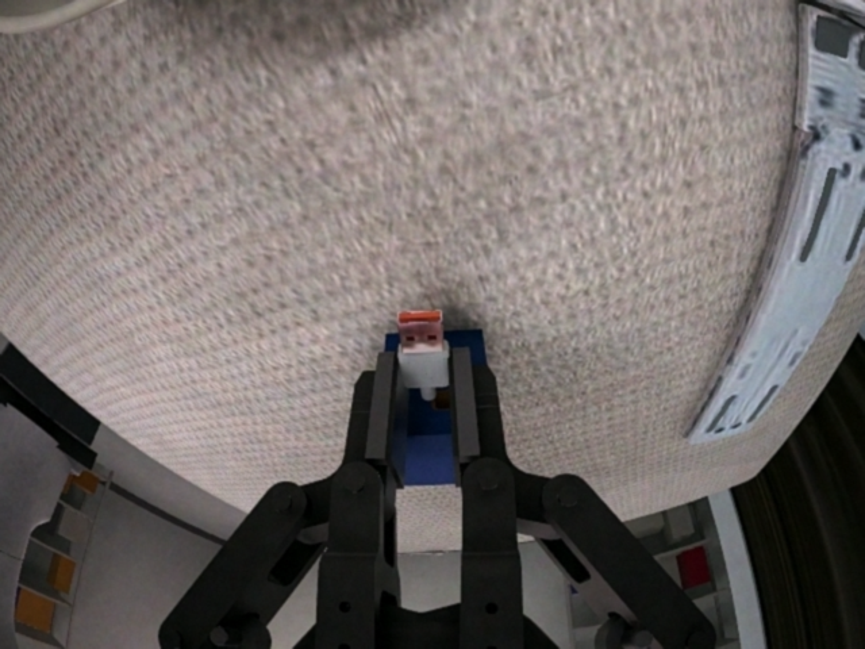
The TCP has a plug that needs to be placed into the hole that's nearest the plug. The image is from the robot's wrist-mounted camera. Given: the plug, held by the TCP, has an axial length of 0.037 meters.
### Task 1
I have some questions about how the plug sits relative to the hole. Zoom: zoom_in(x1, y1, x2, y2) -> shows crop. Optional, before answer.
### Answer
zoom_in(360, 320, 500, 460)
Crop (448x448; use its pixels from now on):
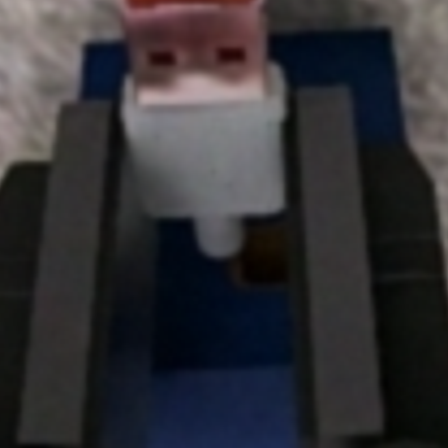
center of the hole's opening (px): (307, 254)

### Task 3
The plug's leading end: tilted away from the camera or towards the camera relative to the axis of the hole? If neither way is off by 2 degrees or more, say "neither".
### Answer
neither
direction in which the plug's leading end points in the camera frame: [0.06, 0.70, 0.71]
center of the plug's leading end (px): (221, 239)
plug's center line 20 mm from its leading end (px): (206, 118)

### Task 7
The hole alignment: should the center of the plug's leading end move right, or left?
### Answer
right

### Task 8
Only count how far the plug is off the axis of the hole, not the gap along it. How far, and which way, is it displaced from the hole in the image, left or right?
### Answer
9 mm left
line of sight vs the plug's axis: 35 degrees
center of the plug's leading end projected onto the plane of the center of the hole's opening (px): (224, 273)

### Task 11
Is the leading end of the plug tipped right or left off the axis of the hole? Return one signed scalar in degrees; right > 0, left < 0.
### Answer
1

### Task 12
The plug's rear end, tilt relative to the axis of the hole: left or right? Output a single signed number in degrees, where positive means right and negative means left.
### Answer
-1
